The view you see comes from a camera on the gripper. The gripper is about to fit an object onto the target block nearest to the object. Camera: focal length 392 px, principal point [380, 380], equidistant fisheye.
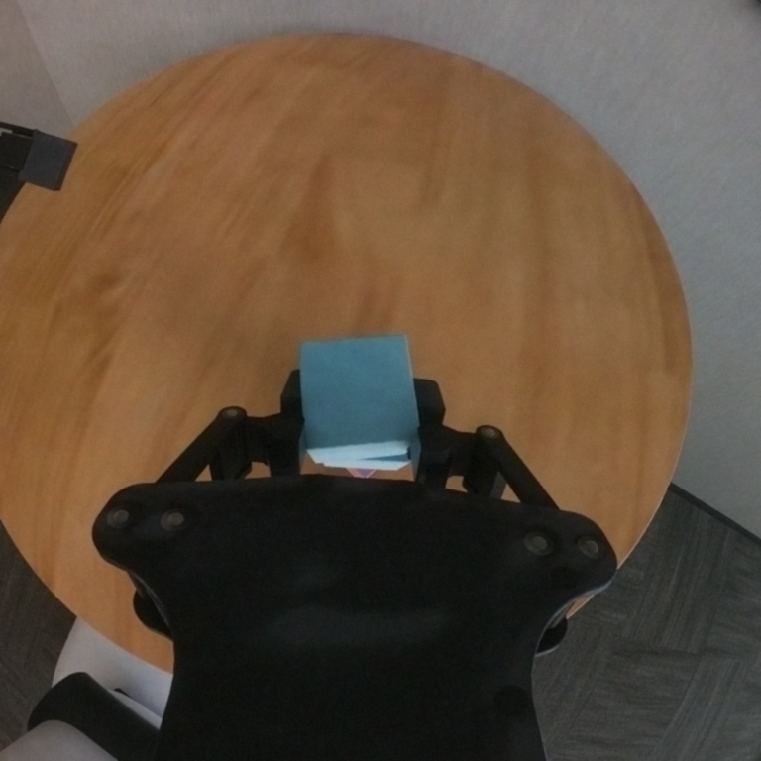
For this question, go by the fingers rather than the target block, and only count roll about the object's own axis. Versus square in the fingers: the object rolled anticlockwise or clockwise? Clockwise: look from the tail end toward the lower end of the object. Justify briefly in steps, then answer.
Across its lower end, its midline runs from [311, 419] to [399, 410]
Square in the fingers, that would run from [311, 411] to [400, 418]
So it's rolled about 10° anticlockwise
Answer: Anticlockwise

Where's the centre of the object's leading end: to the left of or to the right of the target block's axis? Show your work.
Lower end at [355, 414], target block at [368, 416]
Gap along the axis ≈ 1.7 mm
Pushed straight on, it lands at [355, 416]
Its miss has a component of 12.6 px to the left
Scale that way ≈ 2.92 px/mm
Offset = 12.6 / 2.92 = 4.3 mm
Answer: Left

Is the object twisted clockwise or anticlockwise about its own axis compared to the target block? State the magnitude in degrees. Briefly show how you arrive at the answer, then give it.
Across its lower end, its midline runs from [311, 419] to [399, 410]
Matched to the target block, that would run from [311, 412] to [400, 417]
So it's rolled about 9° anticlockwise
Answer: Anticlockwise, 9 degrees

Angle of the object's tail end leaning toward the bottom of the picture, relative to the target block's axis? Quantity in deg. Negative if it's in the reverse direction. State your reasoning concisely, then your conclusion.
Lower end at [355, 414]
30 mm back along its center line: [358, 388]
If it were straight, that would be at [361, 389]
The difference has a component of 0.8 px toward the top of the picture
At about 3.64 px/mm, that's 0.8 / 3.64 = 0.2 mm
Its tail end leans asin(0.2 / 30) = 0° that way
Answer: 0

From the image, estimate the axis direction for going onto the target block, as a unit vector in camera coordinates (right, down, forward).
[-0.11, 0.31, 0.95]

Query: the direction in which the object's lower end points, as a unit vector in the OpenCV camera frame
[-0.08, 0.31, 0.95]

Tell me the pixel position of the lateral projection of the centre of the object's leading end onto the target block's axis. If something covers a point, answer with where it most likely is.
[368, 415]
